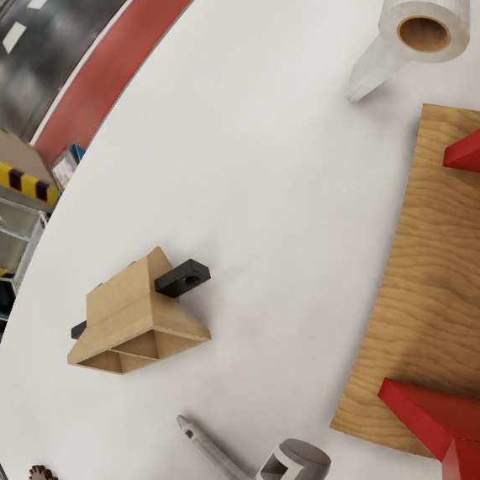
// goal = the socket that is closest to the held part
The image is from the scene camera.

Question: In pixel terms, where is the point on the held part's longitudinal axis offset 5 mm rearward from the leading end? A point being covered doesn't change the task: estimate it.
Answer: x=301, y=461
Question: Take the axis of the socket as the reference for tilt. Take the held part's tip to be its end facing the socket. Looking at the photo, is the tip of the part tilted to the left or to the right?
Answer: To the right.
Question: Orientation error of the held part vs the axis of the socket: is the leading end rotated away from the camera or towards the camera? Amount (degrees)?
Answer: away, 11°
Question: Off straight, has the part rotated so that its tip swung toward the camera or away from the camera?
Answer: Away from the camera
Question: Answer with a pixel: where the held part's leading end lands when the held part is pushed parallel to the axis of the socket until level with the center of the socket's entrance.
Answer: x=423, y=33
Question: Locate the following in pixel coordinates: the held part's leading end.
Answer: x=308, y=450
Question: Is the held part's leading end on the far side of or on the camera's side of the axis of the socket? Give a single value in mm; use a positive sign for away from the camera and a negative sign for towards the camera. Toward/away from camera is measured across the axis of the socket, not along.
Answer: -0.7
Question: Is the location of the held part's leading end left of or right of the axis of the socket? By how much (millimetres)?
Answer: right, 0.1 mm
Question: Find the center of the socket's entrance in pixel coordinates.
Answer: x=423, y=35
